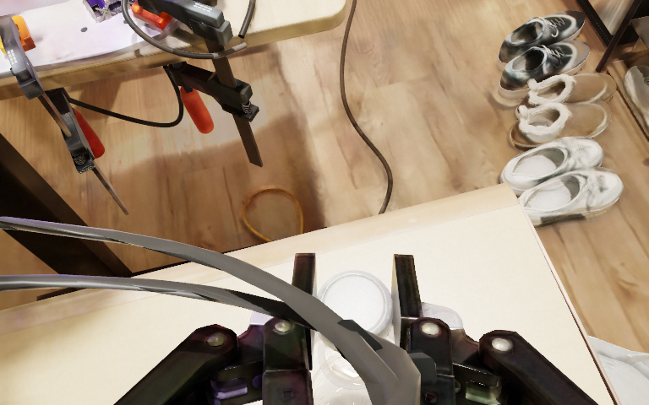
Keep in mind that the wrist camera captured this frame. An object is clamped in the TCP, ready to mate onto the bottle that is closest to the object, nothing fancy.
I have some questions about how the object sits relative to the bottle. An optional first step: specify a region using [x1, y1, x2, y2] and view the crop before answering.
[280, 255, 430, 405]
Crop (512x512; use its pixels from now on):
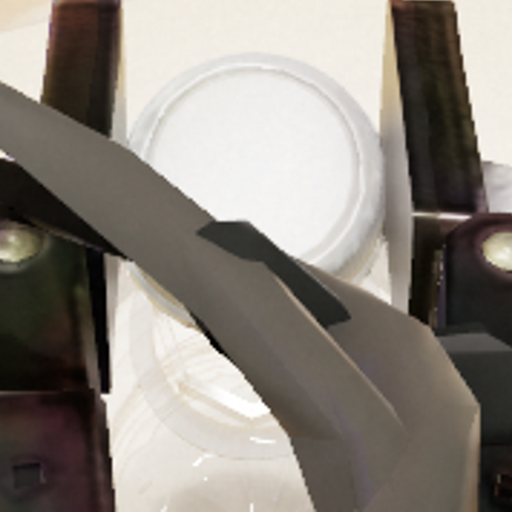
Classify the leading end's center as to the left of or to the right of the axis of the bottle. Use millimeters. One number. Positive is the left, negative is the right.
0
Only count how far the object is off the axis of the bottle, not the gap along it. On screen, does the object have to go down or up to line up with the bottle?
Down
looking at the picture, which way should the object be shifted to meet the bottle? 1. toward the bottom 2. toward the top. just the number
1
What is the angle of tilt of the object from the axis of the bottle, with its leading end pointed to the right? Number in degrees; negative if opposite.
-0.9
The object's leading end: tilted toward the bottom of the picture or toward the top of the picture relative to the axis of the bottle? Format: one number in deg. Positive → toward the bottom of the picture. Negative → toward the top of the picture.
-1.4
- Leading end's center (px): (250,200)
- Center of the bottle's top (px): (255,309)
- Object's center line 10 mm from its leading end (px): (251,173)
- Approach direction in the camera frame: [0.05, 0.47, 0.88]
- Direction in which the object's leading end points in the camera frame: [0.03, 0.45, 0.89]
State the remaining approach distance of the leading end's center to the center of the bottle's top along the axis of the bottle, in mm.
Can't tell exactly from nearly end-on: probably 9 to 34 mm. A side view would help.
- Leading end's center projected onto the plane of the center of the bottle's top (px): (251,275)
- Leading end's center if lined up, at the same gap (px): (255,237)
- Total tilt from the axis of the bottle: 1.6°
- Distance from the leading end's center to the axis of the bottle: 4 mm
